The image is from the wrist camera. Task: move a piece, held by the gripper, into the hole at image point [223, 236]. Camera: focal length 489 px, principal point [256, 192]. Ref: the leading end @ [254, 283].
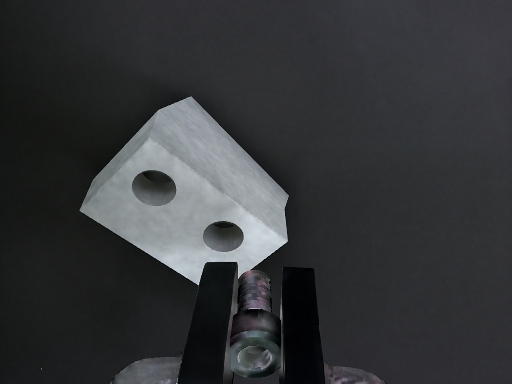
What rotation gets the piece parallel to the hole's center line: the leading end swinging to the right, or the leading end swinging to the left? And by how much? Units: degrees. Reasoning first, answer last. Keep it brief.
Leading end at [254, 283]
20 mm back along its center line: [254, 344]
If it were straight, that would be at [255, 354]
The difference has a component of 1.6 px to the left
At about 4.87 px/mm, that's 1.6 / 4.87 = 0.3 mm
Its rear end leans asin(0.3 / 20) = 1° that way, so its leading end points to the right
Answer: left, 1°
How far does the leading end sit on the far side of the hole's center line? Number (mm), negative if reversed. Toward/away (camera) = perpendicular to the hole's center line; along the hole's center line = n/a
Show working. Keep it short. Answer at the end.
Leading end at [254, 283], hole at [223, 236]
Gap along the axis ≈ 21.8 mm
Pushed straight in, it lands at [252, 225]
Its miss has a component of 12.3 px nearer to the camera
Scale that way ≈ 2.75 px/mm
Offset = 12.3 / 2.75 = 4.5 mm
Answer: -4.5
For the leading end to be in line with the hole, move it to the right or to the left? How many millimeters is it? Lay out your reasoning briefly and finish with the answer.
Leading end at [254, 283], hole at [223, 236]
Gap along the axis ≈ 21.8 mm
Pushed straight in, it lands at [252, 225]
Its miss has a component of 29.4 px to the right
Scale that way ≈ 3.59 px/mm
Offset = 29.4 / 3.59 = 8.2 mm
Answer: left, 8.2 mm
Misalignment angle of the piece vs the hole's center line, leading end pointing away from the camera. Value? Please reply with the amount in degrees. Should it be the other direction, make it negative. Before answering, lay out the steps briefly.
Leading end at [254, 283]
20 mm back along its center line: [254, 344]
If it were straight, that would be at [255, 354]
The difference has a component of 8.5 px nearer to the camera
At about 3.04 px/mm, that's 8.5 / 3.04 = 2.8 mm
Its rear end leans asin(2.8 / 20) = 8° that way, so its leading end points further from the camera
Answer: 8
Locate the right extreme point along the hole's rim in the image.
[243, 237]
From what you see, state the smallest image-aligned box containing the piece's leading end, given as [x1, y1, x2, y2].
[237, 269, 270, 296]
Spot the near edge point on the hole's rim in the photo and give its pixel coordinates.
[223, 220]
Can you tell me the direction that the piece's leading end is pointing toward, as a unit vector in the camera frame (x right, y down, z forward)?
[-0.01, -0.46, 0.89]
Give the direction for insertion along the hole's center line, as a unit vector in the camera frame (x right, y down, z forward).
[-0.02, -0.58, 0.81]
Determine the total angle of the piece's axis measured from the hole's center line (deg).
8°
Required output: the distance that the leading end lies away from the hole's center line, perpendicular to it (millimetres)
9.3 mm
